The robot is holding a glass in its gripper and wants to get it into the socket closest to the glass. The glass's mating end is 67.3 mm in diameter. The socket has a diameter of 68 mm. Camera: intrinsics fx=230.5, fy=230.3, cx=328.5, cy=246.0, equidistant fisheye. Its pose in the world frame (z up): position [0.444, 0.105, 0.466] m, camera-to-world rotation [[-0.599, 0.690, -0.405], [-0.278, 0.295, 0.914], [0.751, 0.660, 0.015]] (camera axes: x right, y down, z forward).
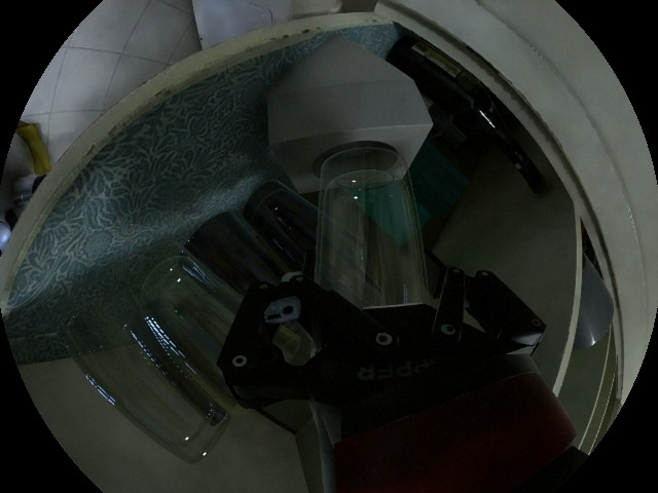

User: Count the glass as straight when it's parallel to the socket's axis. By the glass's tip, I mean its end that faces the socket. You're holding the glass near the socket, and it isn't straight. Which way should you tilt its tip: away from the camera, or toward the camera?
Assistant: away

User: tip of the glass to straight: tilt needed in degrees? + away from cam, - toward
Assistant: +1.5°

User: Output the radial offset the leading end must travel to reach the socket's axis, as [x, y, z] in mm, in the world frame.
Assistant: [1.3, 7.7, -2.6]

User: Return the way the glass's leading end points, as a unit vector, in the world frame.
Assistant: [-0.69, -0.22, -0.69]

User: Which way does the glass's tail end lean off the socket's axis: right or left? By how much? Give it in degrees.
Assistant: 6.6 degrees left

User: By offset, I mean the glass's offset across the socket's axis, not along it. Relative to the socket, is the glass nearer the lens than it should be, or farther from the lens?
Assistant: Nearer
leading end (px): (363, 164)
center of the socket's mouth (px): (355, 164)
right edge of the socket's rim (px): (398, 156)
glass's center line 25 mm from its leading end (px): (366, 196)
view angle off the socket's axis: 64.3 degrees
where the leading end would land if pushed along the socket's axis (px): (362, 159)
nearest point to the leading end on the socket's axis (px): (356, 169)
